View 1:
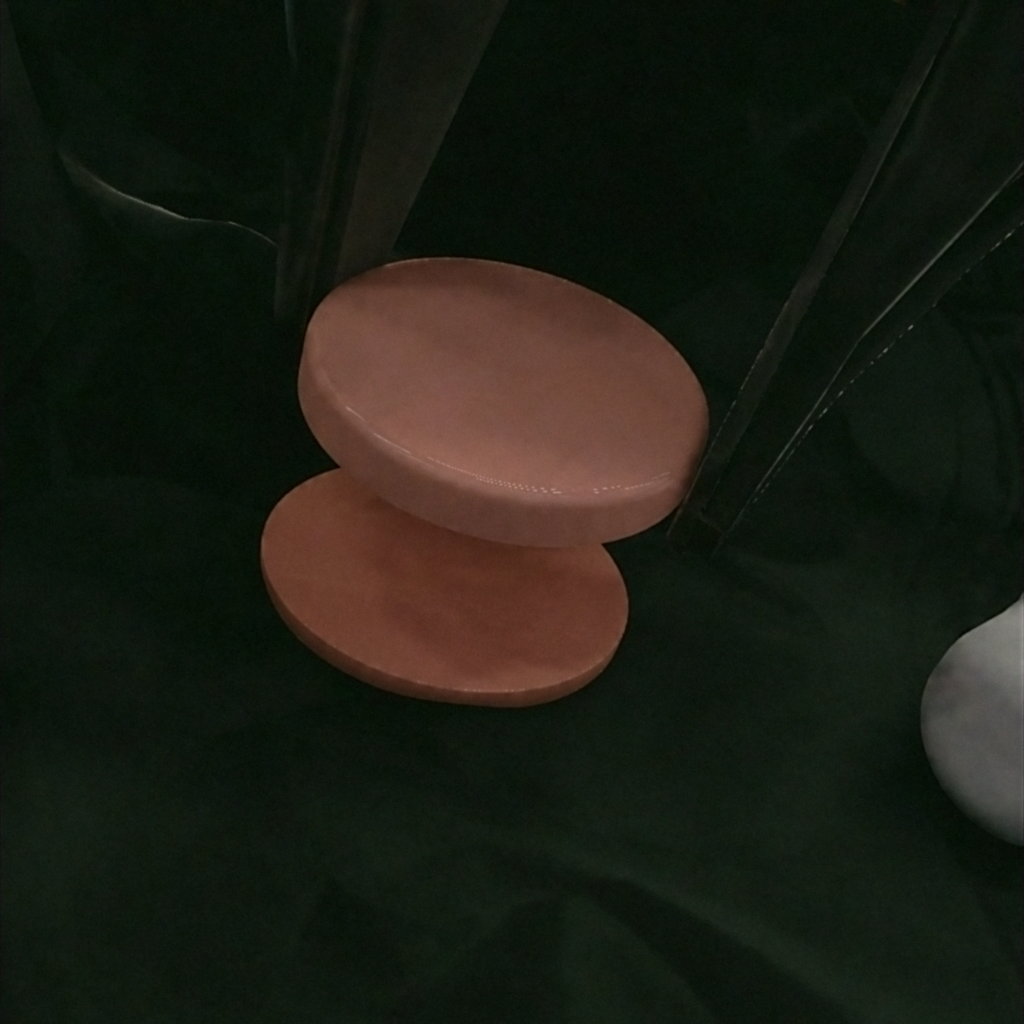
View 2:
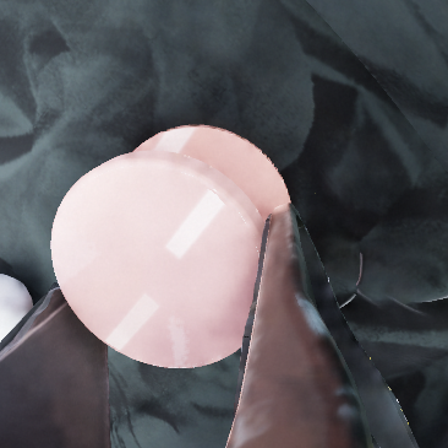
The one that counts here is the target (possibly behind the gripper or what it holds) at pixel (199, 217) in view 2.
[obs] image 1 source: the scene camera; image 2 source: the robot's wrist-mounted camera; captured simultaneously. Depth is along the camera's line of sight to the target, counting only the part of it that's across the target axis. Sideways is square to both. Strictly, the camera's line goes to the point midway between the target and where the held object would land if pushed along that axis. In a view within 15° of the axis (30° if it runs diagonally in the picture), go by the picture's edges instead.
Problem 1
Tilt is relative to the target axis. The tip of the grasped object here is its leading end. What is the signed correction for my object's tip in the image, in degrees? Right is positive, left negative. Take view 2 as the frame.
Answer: -5°
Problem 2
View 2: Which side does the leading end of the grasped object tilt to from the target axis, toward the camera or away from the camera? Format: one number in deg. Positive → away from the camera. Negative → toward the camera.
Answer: 1
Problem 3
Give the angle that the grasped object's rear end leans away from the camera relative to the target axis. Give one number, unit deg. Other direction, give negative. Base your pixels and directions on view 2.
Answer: -1
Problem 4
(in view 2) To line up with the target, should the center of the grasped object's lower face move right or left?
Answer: Right
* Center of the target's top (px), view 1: [448, 565]
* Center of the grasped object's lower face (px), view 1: [500, 412]
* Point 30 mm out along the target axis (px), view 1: [492, 397]
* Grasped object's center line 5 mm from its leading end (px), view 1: [508, 383]
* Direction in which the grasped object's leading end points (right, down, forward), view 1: [-0.23, 0.76, 0.61]
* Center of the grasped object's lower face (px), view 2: [162, 260]
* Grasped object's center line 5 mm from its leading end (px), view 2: [155, 269]
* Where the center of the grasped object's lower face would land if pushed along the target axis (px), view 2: [189, 213]
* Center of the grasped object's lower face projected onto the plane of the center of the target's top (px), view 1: [456, 578]
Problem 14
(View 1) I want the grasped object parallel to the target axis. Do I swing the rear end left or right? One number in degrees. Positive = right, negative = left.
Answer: -1
